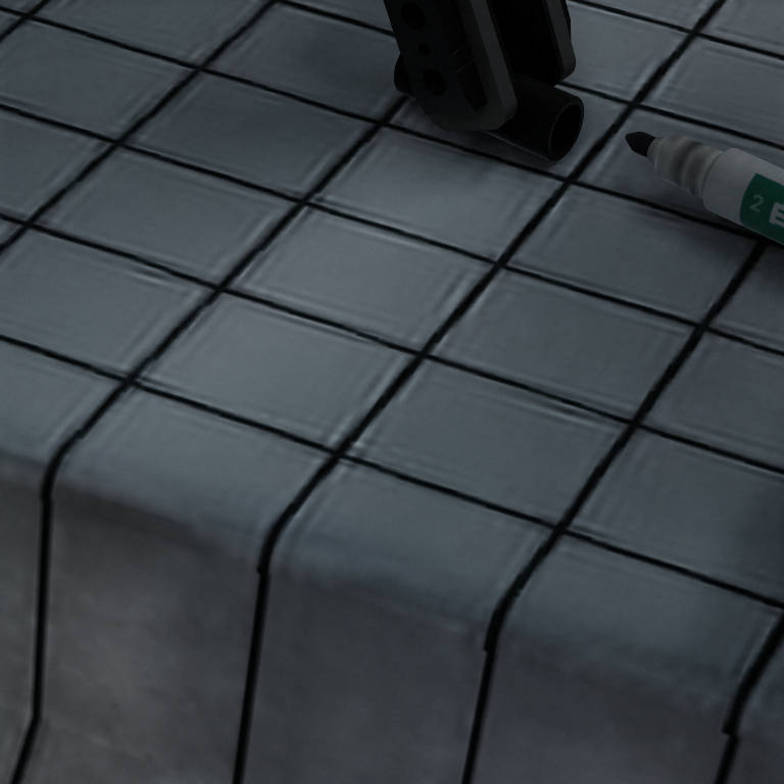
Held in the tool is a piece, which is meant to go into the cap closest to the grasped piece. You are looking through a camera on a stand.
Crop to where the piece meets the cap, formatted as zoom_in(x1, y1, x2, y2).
zoom_in(510, 30, 760, 280)
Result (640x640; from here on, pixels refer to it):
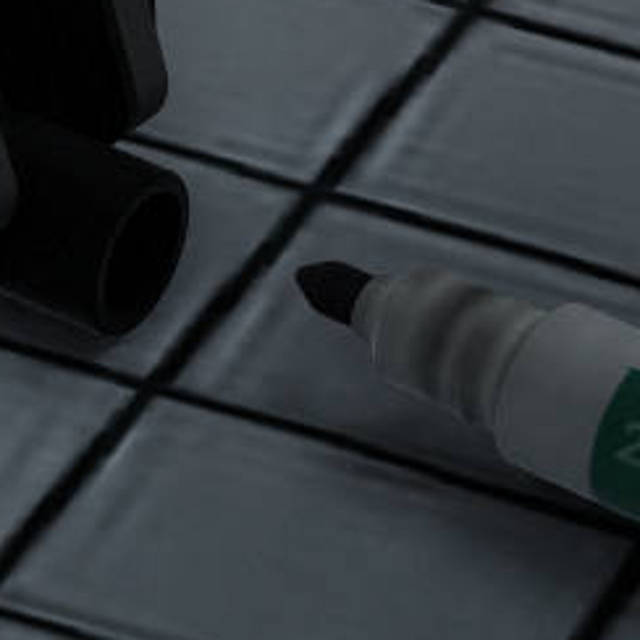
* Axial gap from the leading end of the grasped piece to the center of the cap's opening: 13.5 mm
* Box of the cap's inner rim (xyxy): [104, 190, 180, 320]
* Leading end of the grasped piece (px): (298, 273)
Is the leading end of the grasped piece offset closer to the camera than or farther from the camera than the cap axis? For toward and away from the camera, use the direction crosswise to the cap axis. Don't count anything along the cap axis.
Farther
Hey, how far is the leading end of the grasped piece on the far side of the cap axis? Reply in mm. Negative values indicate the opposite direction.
2.1
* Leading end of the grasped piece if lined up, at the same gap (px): (272, 309)
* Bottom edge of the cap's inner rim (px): (115, 319)
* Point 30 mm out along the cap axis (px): (434, 376)
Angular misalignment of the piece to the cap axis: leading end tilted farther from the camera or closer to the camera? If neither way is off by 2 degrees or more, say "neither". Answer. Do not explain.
Farther
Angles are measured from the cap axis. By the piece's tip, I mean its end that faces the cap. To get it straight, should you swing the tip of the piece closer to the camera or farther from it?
closer
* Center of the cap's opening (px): (142, 255)
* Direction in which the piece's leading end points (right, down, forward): [-0.77, -0.40, 0.50]
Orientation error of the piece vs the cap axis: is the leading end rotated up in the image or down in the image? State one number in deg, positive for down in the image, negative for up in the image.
-1
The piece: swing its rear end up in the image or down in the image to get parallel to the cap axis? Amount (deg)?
1 degree up
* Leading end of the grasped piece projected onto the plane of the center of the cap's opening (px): (168, 219)
